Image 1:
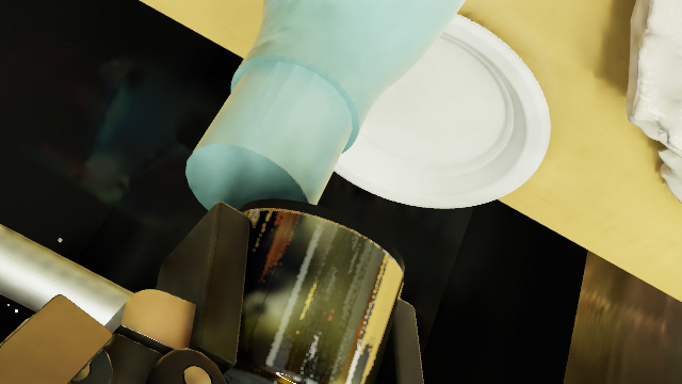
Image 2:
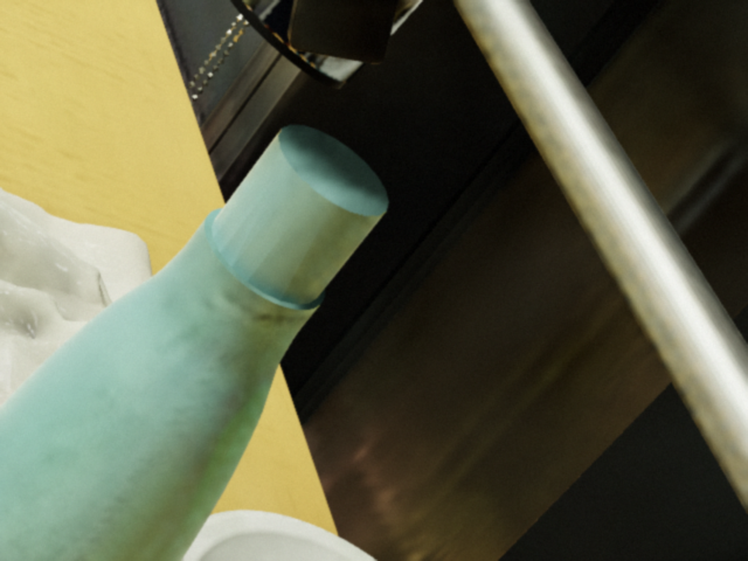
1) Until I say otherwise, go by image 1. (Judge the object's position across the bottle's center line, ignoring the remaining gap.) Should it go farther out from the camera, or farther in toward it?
Farther out from the camera, 21 mm.

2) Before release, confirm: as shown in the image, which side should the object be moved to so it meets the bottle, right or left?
Left

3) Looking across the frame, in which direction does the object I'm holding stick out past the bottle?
To the right.

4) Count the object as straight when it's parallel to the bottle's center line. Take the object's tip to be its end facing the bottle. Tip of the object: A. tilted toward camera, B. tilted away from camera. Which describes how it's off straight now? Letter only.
A

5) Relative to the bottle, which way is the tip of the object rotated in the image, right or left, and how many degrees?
Left, 5.0 degrees
